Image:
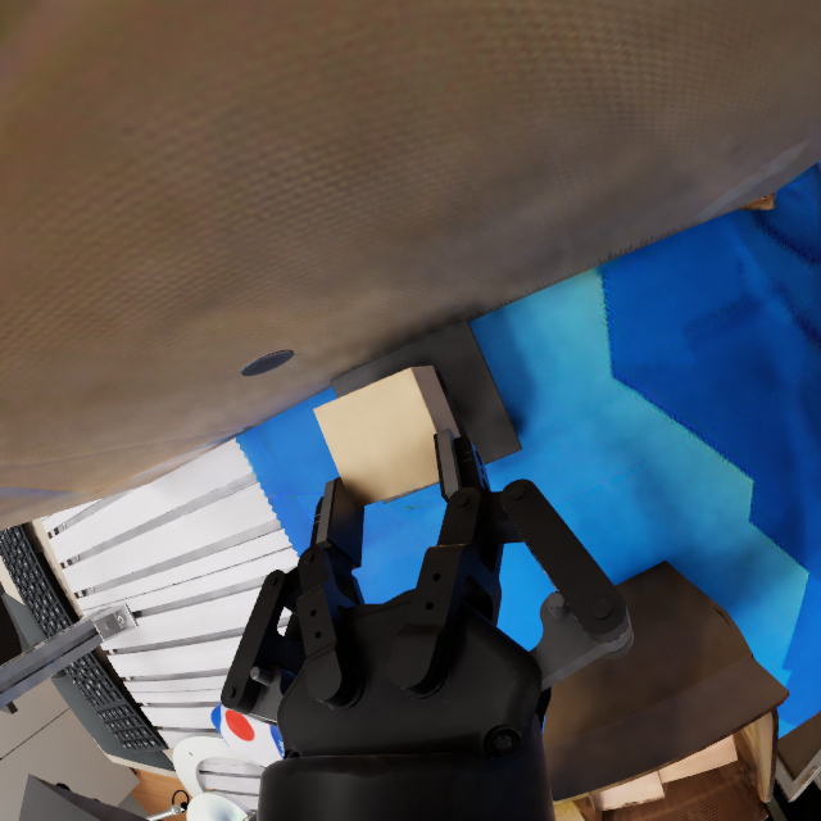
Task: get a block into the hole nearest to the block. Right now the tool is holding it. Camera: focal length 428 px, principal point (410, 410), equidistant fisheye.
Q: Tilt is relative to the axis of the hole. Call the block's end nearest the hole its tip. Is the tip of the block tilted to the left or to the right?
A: The tip is tilted to the right.
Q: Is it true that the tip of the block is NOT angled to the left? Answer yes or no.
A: yes
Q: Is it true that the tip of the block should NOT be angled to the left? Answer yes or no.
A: no
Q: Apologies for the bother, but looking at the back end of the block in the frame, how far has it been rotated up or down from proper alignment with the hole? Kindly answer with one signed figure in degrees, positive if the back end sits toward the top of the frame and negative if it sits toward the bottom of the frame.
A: -2°
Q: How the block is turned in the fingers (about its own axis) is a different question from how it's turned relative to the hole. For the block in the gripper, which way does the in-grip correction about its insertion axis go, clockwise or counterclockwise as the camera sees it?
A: counterclockwise
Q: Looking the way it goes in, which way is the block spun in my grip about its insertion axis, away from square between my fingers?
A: Clockwise
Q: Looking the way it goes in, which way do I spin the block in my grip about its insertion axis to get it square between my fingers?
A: Counterclockwise
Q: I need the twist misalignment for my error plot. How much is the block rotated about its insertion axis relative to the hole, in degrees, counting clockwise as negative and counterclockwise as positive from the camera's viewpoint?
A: -2°
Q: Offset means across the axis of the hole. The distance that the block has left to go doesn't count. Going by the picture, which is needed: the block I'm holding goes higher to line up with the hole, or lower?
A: lower
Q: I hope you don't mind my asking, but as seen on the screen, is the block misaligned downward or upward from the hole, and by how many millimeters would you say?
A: Upward, 3 mm
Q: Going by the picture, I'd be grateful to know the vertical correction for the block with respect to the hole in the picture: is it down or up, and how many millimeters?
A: Down, 3 mm
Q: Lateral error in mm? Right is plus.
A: -2 mm
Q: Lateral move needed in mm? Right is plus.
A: 2 mm
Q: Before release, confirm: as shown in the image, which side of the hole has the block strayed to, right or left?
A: Left
